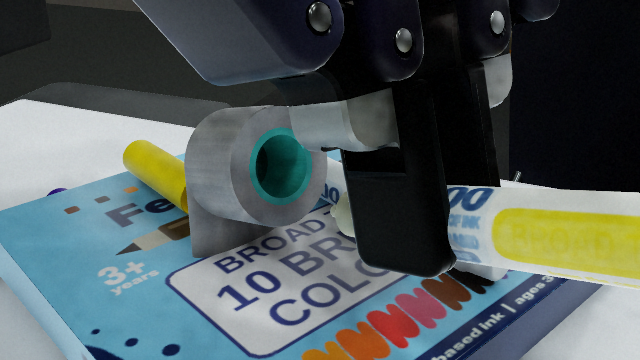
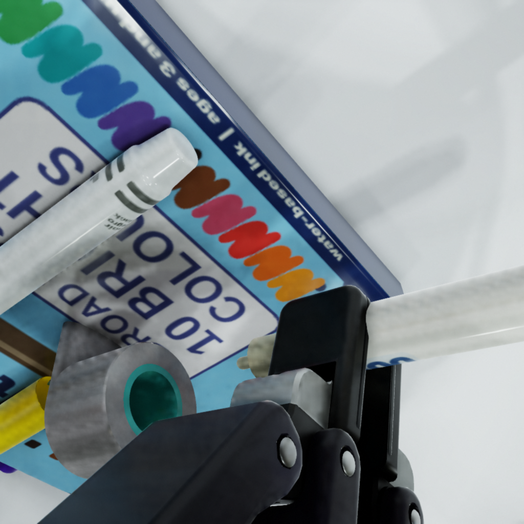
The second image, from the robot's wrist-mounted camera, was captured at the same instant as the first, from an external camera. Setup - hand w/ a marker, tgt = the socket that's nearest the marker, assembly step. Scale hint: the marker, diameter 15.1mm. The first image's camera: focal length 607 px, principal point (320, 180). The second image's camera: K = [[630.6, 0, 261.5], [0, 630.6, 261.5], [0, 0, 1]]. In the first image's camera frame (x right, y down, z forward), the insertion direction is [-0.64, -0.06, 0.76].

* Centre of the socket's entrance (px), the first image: (282, 166)
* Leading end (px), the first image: (332, 210)
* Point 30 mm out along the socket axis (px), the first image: (354, 171)
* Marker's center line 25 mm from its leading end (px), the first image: (405, 218)
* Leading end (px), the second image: (237, 364)
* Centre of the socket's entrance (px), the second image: (154, 403)
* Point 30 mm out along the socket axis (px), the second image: (238, 382)
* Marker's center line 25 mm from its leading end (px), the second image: (316, 347)
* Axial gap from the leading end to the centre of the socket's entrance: 24 mm
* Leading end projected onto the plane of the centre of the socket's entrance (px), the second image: (173, 381)
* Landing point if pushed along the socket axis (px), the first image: (276, 202)
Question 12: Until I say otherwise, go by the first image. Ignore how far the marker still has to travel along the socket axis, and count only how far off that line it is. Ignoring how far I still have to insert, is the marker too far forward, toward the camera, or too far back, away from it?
It's too far forward.
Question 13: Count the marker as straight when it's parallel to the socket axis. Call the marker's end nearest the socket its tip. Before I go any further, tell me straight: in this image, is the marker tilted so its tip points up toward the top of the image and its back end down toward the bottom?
No
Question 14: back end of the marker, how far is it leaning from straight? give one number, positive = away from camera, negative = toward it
-2°
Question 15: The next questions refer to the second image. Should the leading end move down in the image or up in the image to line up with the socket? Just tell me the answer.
Down
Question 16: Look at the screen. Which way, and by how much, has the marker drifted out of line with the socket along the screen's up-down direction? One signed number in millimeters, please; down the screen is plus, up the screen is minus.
-5 mm
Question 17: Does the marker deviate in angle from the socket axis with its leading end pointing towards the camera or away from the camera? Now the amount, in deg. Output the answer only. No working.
1 deg away
